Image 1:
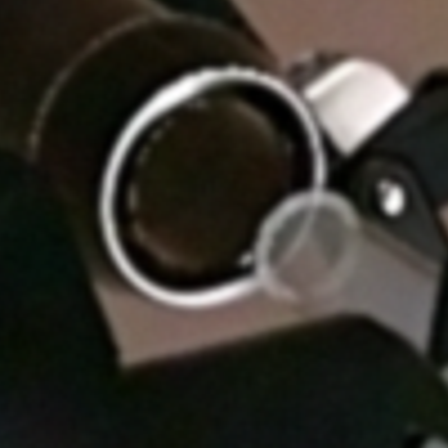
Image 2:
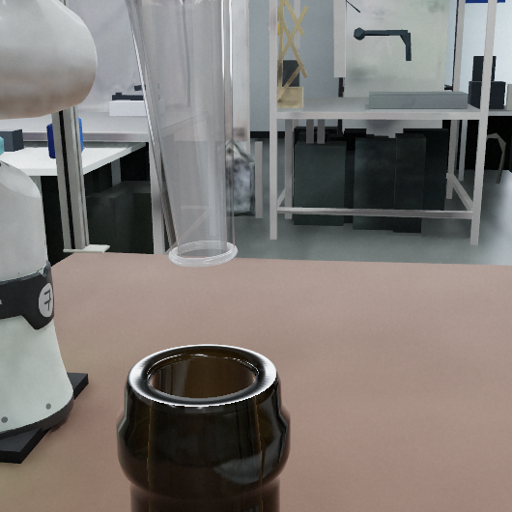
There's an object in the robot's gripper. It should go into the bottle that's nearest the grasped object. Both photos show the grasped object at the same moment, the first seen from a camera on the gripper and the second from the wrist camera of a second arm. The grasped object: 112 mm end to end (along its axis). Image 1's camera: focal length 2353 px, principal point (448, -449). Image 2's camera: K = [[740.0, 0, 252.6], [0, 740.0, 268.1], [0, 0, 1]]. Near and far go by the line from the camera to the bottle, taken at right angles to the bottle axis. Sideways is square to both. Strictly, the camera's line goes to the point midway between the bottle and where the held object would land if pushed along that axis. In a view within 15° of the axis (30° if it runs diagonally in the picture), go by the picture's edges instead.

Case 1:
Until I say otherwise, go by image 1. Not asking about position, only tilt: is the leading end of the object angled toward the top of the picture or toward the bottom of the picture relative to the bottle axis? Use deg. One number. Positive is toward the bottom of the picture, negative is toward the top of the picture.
-4
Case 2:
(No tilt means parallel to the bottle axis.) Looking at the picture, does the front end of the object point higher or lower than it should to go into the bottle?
higher
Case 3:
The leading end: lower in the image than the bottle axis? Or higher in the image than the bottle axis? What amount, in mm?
Higher, 0.7 mm
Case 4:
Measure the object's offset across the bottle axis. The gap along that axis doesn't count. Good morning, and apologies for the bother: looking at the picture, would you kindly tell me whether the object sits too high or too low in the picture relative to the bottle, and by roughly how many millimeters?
Too high, by 0.7 mm
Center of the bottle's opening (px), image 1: (214, 187)
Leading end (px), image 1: (305, 244)
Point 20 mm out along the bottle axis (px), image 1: (290, 241)
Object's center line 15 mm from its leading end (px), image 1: (367, 300)
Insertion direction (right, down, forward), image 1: [-0.50, -0.06, 0.87]
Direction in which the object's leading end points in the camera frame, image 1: [-0.47, -0.12, 0.87]
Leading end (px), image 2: (203, 257)
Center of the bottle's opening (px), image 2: (202, 373)
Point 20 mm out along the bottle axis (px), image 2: (199, 270)
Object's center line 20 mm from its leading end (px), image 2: (192, 145)
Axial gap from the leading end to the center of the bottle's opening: 22.3 mm
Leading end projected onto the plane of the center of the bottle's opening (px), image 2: (206, 373)
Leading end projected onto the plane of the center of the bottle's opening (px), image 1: (219, 183)
